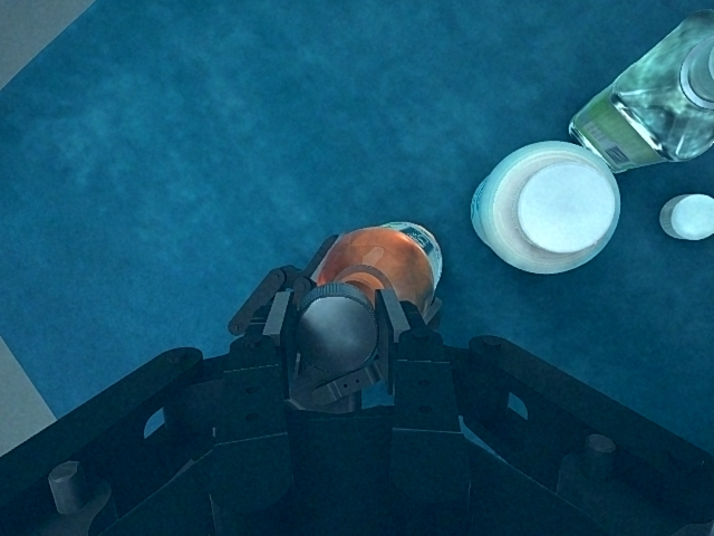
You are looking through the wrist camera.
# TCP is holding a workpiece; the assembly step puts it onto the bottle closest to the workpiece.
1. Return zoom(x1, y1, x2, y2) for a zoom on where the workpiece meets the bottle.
zoom(290, 240, 430, 380)
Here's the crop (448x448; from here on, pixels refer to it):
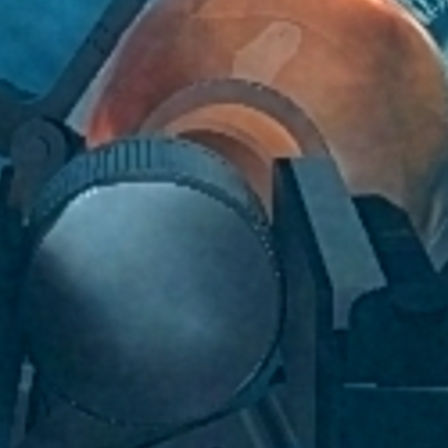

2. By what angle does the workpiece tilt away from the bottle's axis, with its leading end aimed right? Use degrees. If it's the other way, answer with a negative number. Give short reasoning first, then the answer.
Leading end at (149, 256)
10 mm back along its center line: (150, 283)
If it were straight, that would be at (126, 277)
The difference has a component of 23.1 px right
At about 8.61 px/mm, that's 23.1 / 8.61 = 2.7 mm
Its tail end leans asin(2.7 / 10) = 16° that way, so its leading end points left
=> -16

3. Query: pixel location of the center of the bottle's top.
(202, 208)

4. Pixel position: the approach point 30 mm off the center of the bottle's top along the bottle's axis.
(146, 258)

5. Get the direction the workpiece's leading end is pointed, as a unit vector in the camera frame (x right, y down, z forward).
[-0.06, -0.19, 0.98]

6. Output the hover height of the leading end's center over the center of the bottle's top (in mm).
29.2 mm
